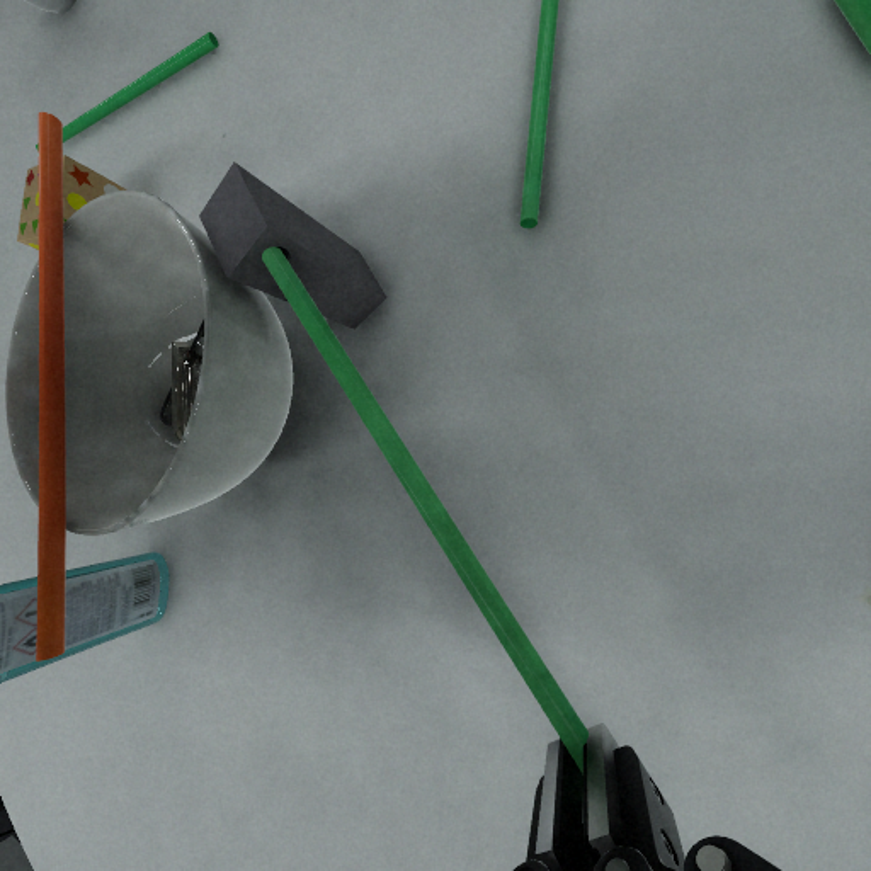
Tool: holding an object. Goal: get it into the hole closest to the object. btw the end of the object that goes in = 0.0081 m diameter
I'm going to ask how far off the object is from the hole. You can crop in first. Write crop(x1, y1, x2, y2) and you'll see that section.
crop(180, 180, 360, 360)
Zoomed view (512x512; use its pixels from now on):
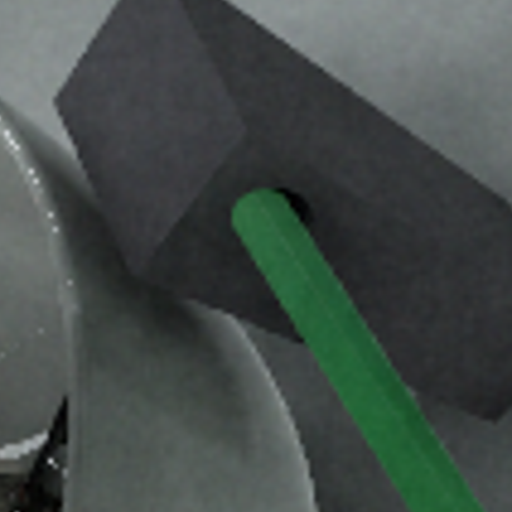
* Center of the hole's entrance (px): (275, 220)
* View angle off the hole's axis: 43.1°
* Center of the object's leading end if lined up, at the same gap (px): (276, 223)

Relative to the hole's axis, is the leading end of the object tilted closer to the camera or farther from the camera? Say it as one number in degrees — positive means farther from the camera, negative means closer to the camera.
-3.8
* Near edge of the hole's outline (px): (260, 191)
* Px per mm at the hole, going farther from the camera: 6.2

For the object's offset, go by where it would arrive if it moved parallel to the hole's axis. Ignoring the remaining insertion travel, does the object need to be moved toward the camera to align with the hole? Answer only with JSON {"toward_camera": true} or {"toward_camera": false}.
{"toward_camera": false}

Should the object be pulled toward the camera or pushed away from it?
pushed
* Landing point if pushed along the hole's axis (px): (259, 211)
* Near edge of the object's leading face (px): (250, 192)
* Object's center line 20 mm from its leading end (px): (330, 324)

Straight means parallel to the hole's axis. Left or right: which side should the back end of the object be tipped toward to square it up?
Left

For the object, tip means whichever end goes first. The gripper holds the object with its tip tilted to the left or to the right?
The tip is tilted to the left.
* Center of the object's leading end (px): (261, 214)
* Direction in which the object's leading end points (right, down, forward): [-0.54, -0.82, 0.17]
